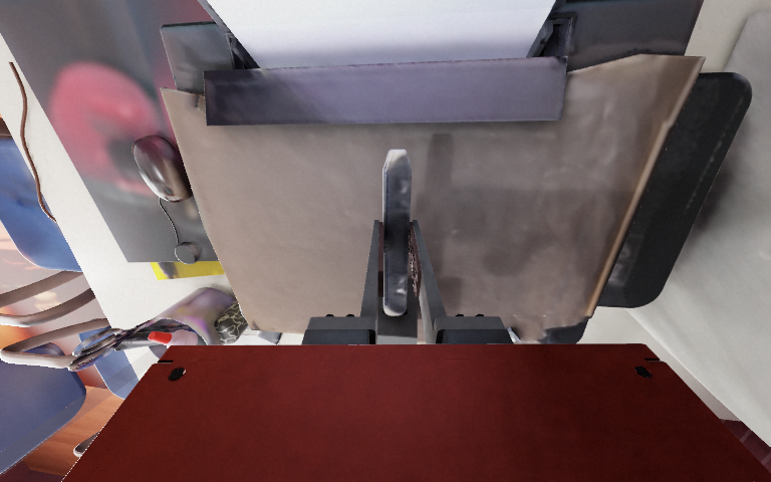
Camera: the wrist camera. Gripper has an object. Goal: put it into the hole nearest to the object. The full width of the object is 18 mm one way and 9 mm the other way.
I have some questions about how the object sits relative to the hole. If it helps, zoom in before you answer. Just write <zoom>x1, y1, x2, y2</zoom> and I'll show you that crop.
<zoom>350, 260, 470, 380</zoom>
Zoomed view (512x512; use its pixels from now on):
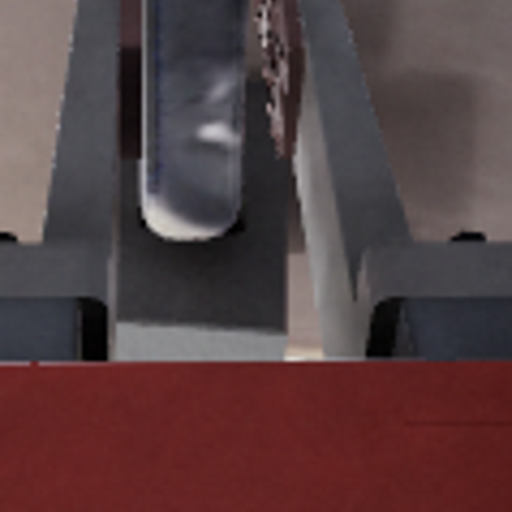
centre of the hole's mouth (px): (191, 210)
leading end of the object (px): (189, 227)
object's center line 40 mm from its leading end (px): (193, 40)
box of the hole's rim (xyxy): [133, 187, 248, 234]
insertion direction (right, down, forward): [0.01, 0.91, 0.41]
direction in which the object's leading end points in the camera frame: [0.00, 0.91, 0.41]
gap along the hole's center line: 2.6 mm
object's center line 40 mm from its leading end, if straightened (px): (189, 40)
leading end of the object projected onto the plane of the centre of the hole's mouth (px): (189, 239)
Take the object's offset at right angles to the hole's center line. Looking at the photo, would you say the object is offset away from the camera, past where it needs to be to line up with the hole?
No
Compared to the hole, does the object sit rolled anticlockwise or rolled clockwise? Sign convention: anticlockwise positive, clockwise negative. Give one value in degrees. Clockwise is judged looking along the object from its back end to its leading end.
8
